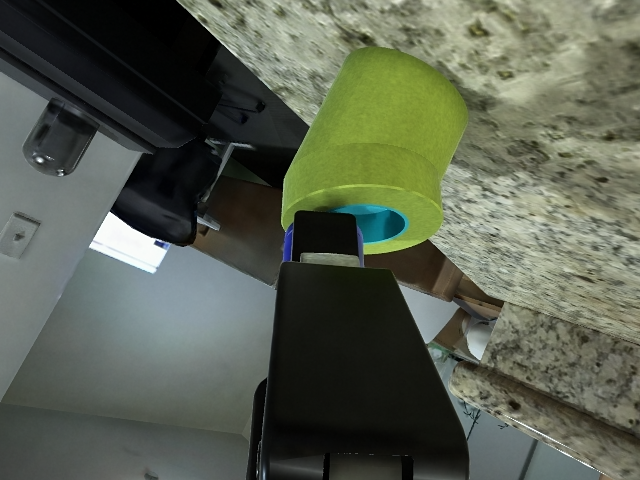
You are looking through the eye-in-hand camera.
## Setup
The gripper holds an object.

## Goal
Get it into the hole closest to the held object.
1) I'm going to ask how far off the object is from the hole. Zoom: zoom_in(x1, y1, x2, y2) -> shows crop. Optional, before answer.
zoom_in(190, 100, 500, 410)
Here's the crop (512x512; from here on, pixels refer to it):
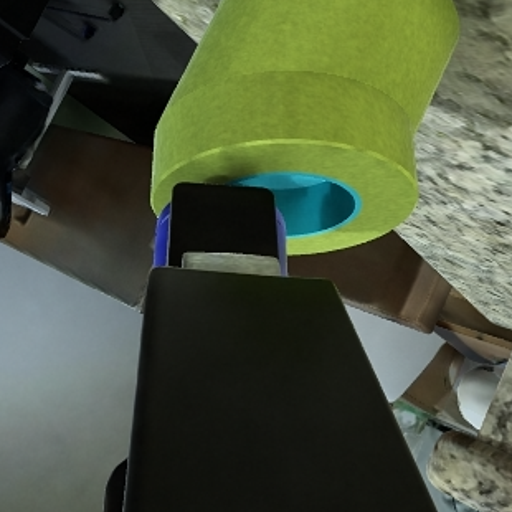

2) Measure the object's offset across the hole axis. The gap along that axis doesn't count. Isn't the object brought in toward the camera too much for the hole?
Yes

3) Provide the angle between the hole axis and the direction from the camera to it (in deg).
65.1

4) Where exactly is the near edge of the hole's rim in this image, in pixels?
[285, 175]

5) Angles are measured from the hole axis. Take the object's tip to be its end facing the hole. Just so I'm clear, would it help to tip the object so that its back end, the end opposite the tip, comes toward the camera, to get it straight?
No

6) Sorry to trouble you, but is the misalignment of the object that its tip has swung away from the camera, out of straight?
Yes

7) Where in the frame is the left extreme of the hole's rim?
[211, 208]

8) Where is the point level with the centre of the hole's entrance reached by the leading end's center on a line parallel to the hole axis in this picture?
[221, 201]

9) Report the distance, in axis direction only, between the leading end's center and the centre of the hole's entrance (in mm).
8

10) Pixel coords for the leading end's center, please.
[221, 231]

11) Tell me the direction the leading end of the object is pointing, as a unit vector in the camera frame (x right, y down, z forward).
[0.02, -0.73, 0.68]

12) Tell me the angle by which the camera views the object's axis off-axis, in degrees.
46.8
